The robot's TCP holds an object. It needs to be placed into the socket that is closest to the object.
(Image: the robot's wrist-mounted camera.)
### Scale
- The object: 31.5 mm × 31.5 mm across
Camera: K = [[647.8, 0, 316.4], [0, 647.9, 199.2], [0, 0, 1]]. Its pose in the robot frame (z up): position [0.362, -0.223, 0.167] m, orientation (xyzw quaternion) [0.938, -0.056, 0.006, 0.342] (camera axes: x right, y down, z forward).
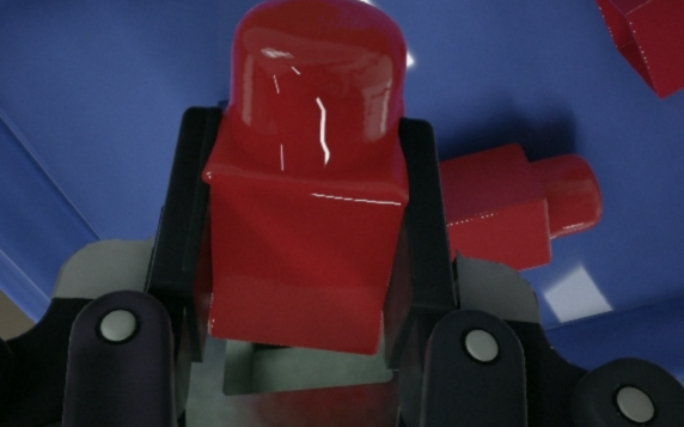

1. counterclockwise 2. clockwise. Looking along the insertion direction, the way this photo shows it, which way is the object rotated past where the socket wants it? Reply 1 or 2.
2

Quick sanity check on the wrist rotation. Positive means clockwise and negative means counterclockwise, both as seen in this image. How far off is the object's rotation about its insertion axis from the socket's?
7°

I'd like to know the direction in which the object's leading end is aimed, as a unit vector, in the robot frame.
[-0.17, -0.99, 0.02]

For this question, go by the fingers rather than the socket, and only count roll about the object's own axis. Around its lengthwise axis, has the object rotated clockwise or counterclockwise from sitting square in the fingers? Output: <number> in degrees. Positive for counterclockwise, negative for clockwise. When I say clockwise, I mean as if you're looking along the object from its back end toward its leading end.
-5

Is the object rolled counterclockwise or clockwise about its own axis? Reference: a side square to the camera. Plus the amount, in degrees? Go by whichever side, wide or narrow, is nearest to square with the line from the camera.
clockwise, 2°

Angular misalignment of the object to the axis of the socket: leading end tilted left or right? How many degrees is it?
left, 10°

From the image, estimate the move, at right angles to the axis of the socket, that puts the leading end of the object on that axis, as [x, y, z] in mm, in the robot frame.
[-0.5, 0.0, -0.2]

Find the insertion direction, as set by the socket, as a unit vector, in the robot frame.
[0.00, -1.00, 0.00]

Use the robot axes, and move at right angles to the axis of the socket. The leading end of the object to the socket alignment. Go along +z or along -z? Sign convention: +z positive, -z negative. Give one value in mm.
-0.2

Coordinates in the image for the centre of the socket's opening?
[305, 321]

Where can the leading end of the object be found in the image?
[301, 285]

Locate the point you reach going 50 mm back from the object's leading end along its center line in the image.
[319, 58]

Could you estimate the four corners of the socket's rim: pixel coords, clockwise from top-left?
[232, 271], [375, 257], [393, 381], [221, 396]

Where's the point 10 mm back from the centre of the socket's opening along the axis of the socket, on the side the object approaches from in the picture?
[299, 289]

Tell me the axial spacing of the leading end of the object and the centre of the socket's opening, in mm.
11.4 mm

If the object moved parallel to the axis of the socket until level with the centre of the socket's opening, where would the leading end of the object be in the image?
[307, 321]

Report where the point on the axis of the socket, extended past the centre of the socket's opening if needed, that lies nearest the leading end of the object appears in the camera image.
[299, 284]
